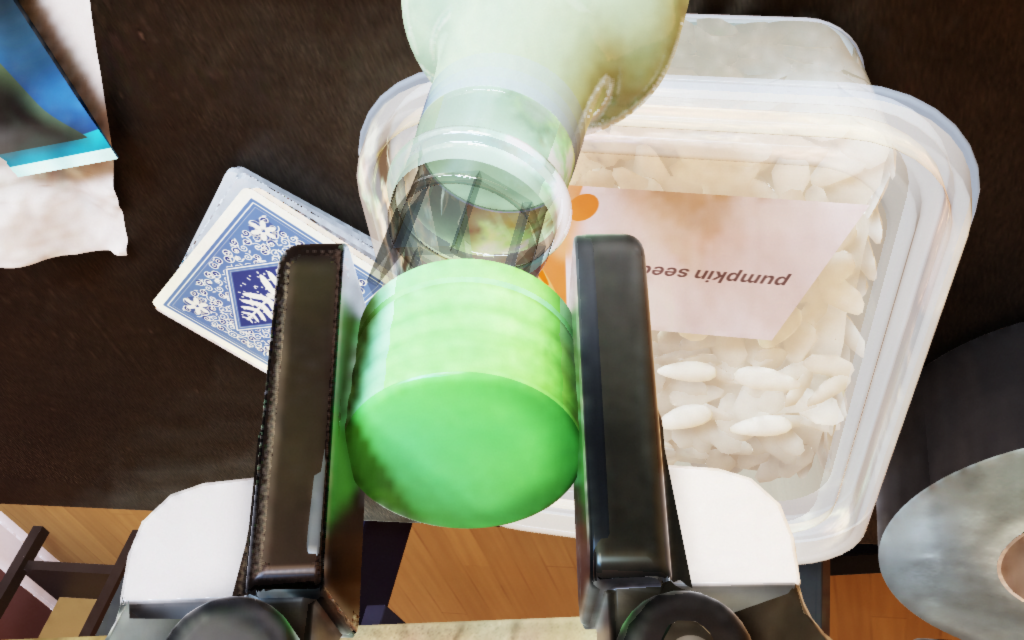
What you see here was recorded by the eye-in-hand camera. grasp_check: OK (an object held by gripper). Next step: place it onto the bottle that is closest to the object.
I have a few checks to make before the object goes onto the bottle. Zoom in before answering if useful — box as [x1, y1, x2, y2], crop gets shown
[310, 120, 680, 490]
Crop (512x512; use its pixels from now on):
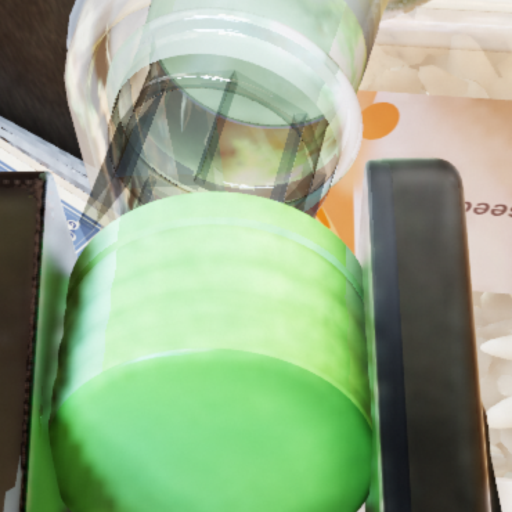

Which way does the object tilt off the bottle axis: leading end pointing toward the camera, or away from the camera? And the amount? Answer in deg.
10° away

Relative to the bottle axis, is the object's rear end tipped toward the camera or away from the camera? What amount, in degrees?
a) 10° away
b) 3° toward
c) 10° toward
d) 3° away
c

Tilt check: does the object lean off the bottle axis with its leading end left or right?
Left

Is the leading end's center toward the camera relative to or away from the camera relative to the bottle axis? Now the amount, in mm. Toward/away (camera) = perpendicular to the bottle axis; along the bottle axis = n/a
3.9 mm toward

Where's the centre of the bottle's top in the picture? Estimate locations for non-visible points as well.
(189, 251)

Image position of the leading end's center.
(219, 307)

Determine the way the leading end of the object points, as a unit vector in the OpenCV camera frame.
[0.00, -0.67, 0.74]

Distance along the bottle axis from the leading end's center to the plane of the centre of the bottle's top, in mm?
8.1 mm

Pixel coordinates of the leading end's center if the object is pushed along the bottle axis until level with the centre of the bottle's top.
(240, 237)

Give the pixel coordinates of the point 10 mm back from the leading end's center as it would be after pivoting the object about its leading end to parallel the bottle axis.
(191, 401)

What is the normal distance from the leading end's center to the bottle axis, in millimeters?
5.5
